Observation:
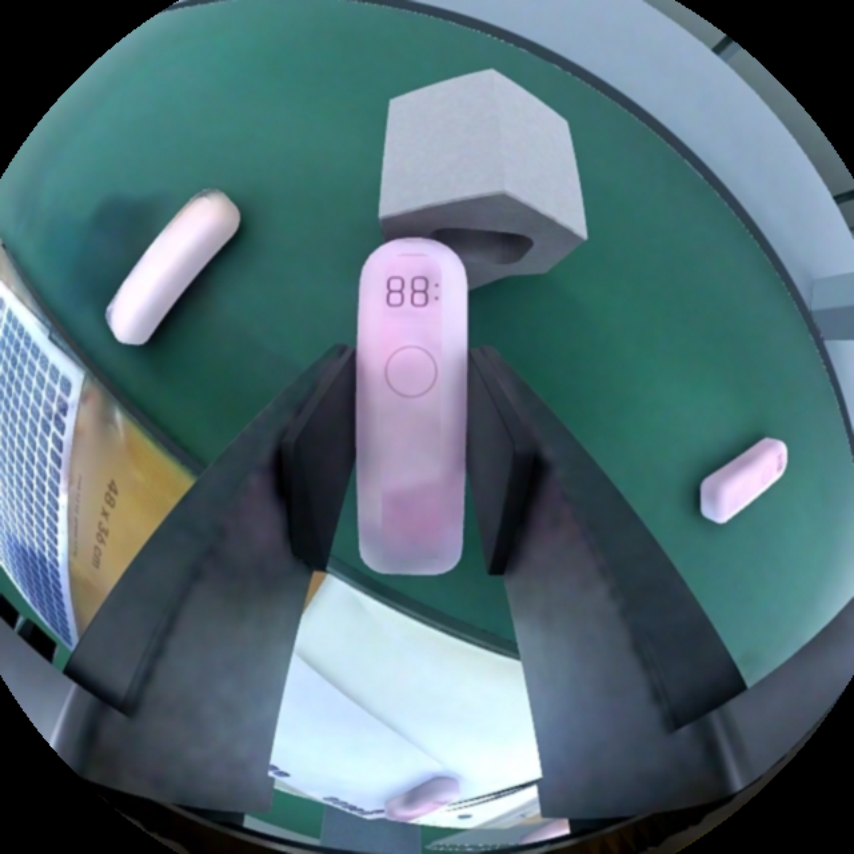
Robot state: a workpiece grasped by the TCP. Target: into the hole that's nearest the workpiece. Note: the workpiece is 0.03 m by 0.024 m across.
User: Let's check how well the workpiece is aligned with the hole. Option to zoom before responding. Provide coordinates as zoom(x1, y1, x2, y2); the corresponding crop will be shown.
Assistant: zoom(260, 160, 720, 620)
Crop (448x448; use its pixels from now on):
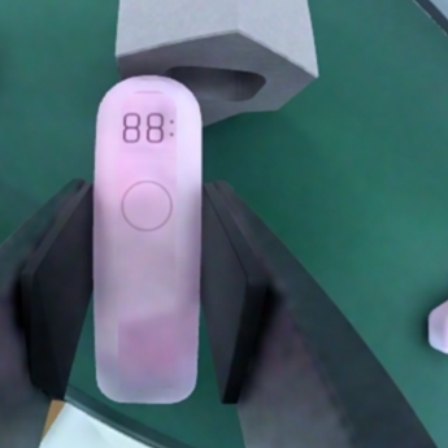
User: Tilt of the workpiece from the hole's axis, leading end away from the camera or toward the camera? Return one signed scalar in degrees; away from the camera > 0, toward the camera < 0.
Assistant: 2
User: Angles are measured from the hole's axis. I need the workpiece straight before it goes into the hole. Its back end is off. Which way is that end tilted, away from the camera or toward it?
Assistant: Toward the camera.
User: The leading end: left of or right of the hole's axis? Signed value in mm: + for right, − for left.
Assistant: -19.5
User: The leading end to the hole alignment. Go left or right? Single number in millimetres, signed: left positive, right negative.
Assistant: -19.5
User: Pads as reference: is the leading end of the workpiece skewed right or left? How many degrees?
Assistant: 0°
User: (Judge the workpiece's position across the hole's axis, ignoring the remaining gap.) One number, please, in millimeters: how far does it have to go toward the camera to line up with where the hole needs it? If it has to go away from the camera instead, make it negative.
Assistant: -3.8 mm
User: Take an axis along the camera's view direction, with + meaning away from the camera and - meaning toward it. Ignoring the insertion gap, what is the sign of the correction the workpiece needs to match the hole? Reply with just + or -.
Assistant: +
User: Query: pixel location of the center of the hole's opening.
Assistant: (211,85)
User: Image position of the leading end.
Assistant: (150,85)
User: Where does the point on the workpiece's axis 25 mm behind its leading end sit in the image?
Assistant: (148,161)
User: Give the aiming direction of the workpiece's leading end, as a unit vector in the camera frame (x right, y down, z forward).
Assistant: [0.01, -1.00, -0.07]
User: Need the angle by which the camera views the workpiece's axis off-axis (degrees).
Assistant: 64
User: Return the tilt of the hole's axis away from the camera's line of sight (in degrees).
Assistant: 66
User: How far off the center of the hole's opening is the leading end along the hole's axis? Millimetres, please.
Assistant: 2.1 mm
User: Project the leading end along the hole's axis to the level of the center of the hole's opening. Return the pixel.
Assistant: (150,79)
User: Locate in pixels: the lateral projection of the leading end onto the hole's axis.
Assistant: (212,91)
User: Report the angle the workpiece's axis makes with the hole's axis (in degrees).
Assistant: 2
